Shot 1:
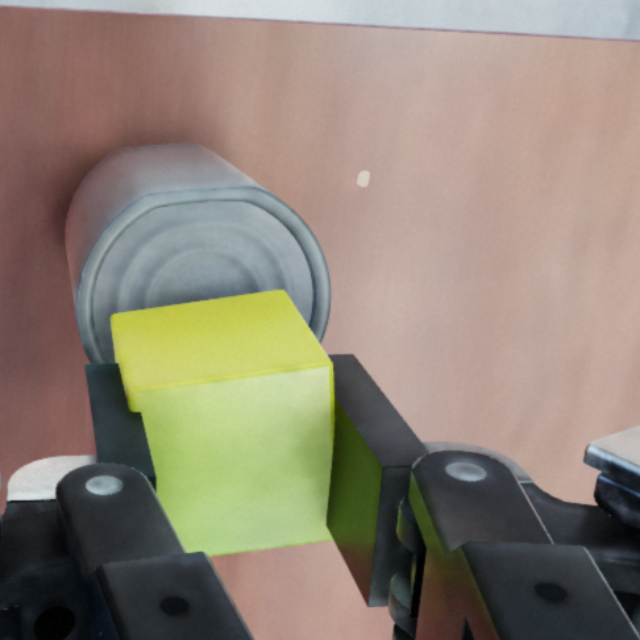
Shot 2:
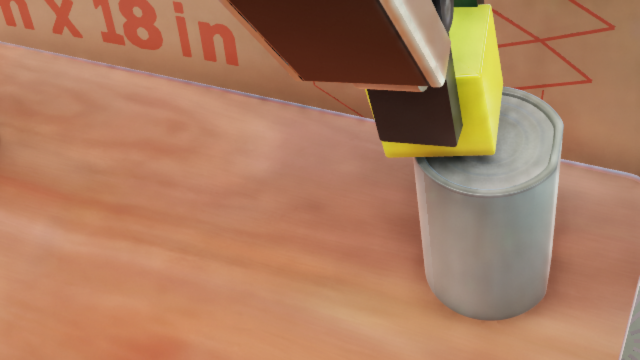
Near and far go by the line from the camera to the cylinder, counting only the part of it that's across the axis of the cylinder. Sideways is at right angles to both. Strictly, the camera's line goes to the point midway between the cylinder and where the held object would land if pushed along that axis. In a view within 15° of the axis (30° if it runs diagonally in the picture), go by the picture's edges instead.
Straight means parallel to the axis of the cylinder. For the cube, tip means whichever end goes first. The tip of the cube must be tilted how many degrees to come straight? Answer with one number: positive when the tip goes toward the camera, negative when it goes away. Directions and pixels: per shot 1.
-7°
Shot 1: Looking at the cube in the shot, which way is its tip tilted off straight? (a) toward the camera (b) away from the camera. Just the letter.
a
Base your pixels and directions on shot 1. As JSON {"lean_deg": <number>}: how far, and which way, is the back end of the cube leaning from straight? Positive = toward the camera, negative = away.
{"lean_deg": -7}
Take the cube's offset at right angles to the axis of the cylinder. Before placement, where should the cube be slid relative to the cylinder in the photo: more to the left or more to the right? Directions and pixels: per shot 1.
It should be slid more to the right.
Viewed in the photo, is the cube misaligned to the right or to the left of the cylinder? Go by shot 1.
Left
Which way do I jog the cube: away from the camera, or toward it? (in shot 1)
toward
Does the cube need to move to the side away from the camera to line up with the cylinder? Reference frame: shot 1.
No
